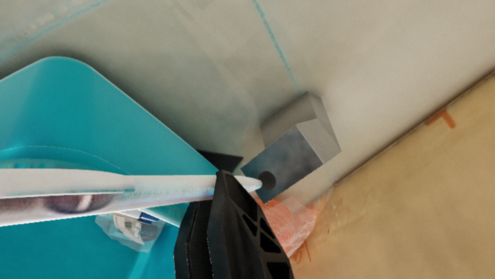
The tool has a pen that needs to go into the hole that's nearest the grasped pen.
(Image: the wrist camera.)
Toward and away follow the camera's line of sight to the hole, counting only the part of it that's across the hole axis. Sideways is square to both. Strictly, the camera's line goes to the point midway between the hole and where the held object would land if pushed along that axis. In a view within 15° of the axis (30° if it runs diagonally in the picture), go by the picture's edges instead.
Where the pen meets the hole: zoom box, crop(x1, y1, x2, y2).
crop(210, 140, 310, 240)
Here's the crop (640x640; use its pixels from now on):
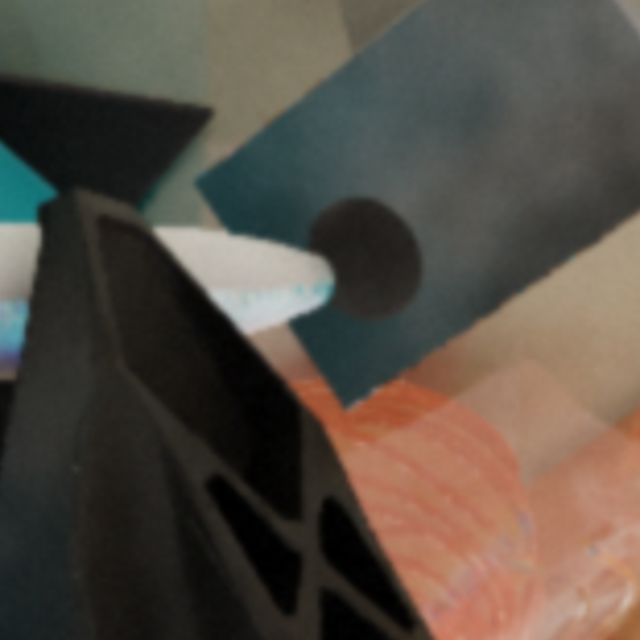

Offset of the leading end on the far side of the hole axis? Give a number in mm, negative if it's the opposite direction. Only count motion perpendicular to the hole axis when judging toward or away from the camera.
2.3

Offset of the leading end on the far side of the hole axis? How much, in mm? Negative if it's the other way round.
2.3

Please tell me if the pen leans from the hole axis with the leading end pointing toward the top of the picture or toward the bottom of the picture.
Down
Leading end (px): [317, 280]
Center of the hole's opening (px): [363, 259]
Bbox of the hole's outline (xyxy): [307, 197, 421, 320]
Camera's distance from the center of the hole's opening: 16.6 cm
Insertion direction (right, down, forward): [0.49, -0.14, 0.86]
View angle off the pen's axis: 33°
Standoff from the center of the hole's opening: 3.9 mm
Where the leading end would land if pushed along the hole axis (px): [339, 267]
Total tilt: 13°
